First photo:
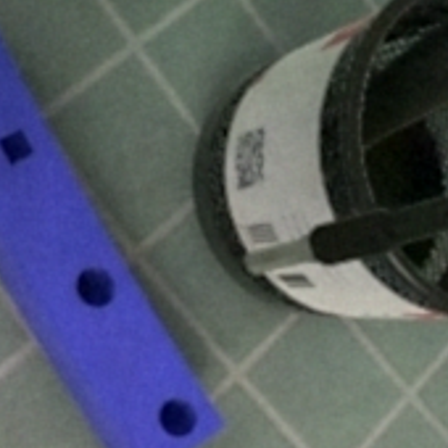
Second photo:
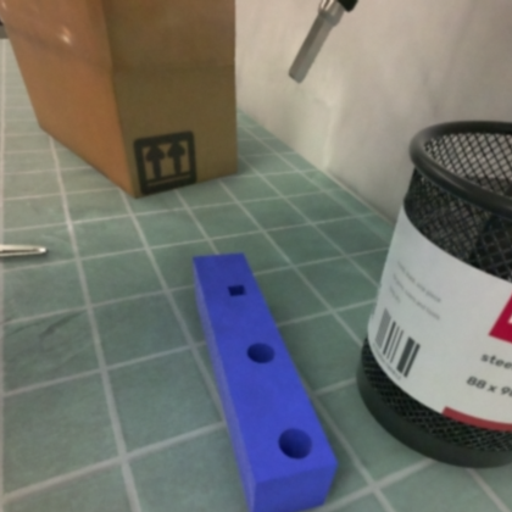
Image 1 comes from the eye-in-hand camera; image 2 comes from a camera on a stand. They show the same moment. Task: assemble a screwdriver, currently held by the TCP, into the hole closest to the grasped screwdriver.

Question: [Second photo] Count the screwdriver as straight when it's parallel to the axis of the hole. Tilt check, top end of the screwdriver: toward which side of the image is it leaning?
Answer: Right

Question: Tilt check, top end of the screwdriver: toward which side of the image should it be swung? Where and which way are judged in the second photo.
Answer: Left

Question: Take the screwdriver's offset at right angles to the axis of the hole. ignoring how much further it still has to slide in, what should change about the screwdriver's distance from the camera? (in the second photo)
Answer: make it closer

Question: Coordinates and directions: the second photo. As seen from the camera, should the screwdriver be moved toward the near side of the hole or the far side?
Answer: near

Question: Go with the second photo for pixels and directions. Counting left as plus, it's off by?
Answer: -3.1 mm

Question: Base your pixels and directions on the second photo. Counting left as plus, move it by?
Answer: 3.1 mm
